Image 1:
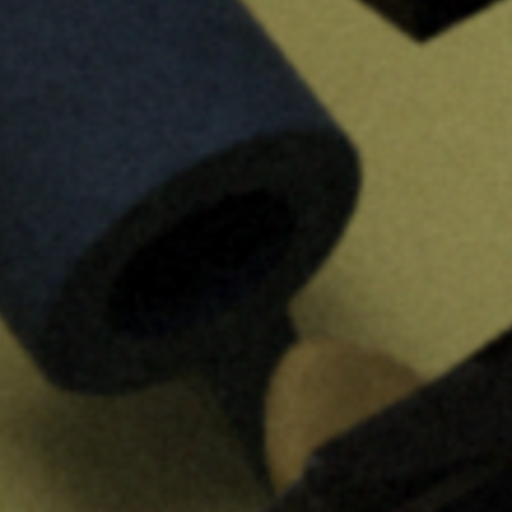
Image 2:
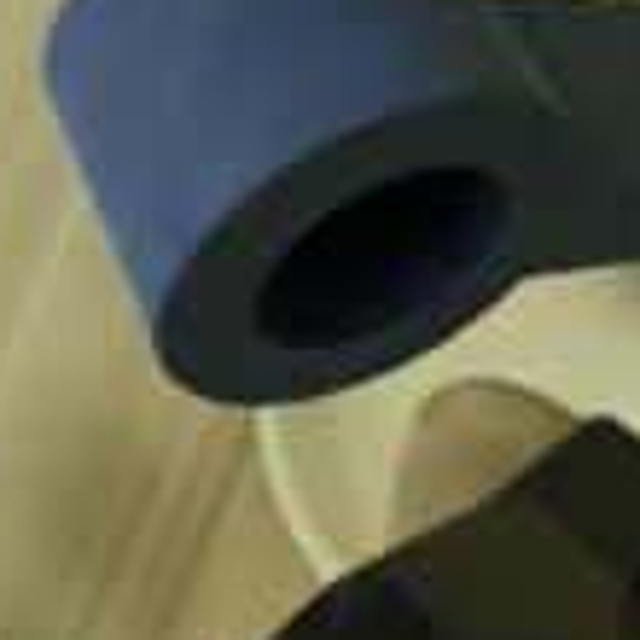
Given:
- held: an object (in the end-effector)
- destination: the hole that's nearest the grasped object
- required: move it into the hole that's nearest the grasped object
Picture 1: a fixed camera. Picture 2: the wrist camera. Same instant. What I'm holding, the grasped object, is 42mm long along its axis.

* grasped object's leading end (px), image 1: [300, 345]
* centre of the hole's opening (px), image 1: [202, 264]
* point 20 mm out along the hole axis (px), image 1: [303, 397]
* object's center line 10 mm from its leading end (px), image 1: [346, 418]
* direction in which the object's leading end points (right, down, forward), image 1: [-0.52, -0.76, 0.40]
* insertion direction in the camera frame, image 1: [-0.58, -0.70, 0.41]
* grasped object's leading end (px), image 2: [442, 390]
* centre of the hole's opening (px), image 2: [383, 257]
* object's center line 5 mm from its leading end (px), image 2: [468, 441]
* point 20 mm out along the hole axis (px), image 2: [481, 437]
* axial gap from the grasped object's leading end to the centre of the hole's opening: 16.6 mm
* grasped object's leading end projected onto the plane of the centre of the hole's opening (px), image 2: [362, 239]
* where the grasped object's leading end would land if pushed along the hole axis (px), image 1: [216, 235]
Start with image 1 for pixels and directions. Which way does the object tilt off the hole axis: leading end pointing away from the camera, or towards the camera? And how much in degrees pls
towards, 1 deg
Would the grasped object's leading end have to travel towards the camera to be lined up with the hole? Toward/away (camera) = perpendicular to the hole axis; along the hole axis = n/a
no
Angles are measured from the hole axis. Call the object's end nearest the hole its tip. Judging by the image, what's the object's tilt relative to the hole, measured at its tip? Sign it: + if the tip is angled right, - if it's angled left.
5°
